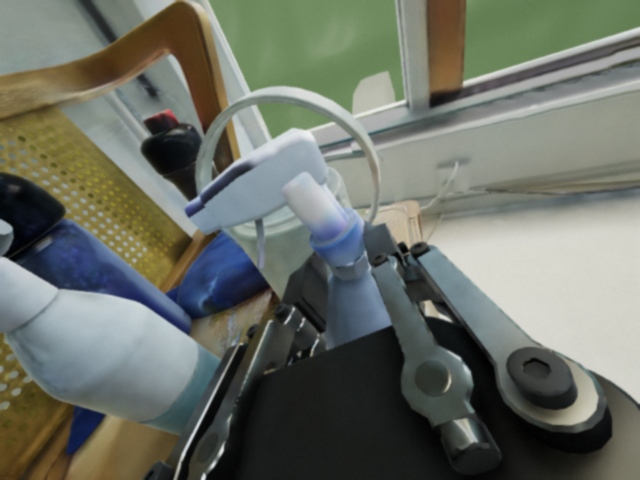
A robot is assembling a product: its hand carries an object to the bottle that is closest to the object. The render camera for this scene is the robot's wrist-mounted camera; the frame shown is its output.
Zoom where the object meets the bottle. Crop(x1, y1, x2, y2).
crop(200, 40, 460, 300)
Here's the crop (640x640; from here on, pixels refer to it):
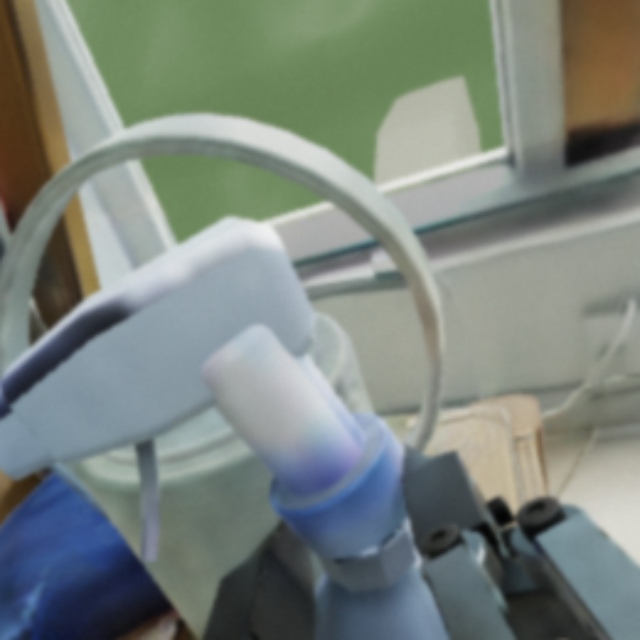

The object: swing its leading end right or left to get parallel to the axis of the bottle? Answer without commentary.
left

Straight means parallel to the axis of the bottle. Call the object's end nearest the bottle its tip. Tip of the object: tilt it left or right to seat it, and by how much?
Left by 15°

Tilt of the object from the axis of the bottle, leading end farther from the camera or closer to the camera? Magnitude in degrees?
5 deg closer

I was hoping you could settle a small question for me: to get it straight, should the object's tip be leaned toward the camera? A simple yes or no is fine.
No

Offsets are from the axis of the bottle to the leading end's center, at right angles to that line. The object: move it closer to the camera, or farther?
Farther

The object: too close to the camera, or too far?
Too close

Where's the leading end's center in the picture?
[359, 505]

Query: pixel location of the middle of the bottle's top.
[359, 523]

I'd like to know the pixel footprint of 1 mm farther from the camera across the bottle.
2.6

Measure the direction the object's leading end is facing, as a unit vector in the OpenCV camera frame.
[0.57, 0.65, 0.50]

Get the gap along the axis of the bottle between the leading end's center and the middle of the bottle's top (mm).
12.1

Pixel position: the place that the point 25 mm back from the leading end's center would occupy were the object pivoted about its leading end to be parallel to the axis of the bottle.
[329, 423]
